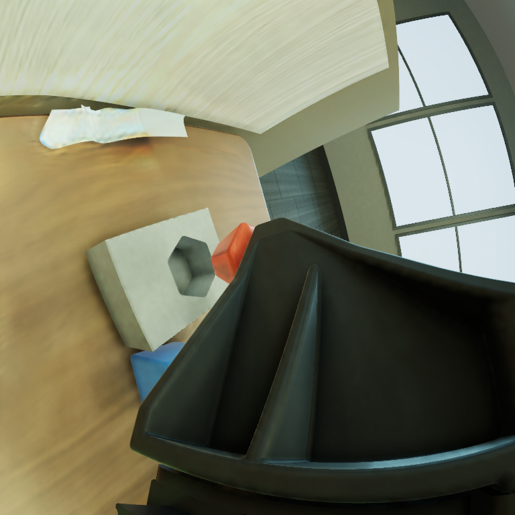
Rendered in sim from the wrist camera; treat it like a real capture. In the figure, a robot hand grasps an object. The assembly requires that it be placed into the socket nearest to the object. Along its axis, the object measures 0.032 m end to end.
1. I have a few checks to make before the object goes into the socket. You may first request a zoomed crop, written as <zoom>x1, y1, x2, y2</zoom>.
<zoom>140, 210, 260, 330</zoom>
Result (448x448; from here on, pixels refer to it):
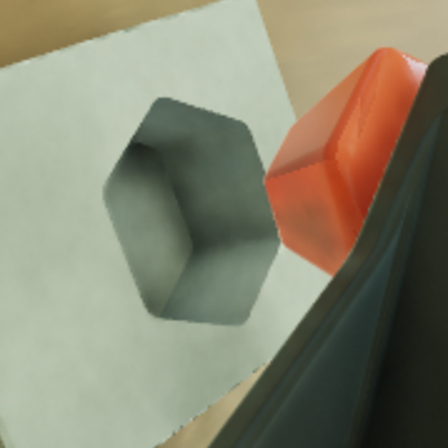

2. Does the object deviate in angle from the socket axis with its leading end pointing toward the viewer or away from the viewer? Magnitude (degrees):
0°

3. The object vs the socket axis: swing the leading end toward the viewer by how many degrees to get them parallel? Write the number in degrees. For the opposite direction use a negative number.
0

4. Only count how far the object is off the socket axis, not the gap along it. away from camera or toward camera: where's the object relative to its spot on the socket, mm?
toward camera, 2.5 mm

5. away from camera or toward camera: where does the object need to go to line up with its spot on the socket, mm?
away from camera, 2.5 mm

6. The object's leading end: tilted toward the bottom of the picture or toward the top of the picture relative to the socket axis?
up

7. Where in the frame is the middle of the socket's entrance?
(201, 213)

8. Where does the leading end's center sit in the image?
(308, 191)

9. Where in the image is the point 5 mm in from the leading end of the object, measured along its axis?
(343, 188)

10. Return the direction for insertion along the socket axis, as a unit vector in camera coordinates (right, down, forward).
[-0.83, 0.16, 0.54]

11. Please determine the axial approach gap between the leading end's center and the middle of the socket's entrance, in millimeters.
20.5

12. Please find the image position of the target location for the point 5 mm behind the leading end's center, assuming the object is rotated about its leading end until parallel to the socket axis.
(342, 184)

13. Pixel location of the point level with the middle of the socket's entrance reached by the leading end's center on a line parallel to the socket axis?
(187, 215)

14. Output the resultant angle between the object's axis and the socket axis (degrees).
5
